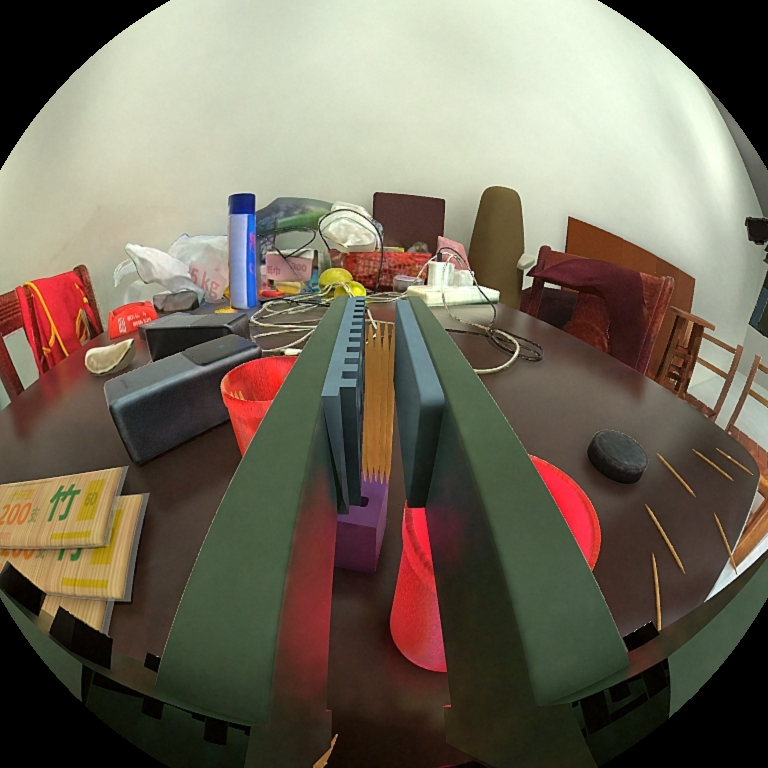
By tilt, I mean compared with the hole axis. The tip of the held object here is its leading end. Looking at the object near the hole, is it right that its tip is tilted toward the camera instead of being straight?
No

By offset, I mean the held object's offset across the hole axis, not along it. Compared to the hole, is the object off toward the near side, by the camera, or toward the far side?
Toward the far side, 0.9 mm.

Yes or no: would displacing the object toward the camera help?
Yes

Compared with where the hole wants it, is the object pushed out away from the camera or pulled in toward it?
Pushed out

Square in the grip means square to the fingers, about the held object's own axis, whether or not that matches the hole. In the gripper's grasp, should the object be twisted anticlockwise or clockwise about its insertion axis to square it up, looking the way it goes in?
Anticlockwise

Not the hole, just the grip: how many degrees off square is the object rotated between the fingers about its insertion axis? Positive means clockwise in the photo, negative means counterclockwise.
6°

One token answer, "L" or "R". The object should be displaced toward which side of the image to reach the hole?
L

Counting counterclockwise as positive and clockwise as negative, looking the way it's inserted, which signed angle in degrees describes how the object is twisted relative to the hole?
6°

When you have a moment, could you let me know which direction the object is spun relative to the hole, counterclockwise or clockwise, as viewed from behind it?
Counterclockwise
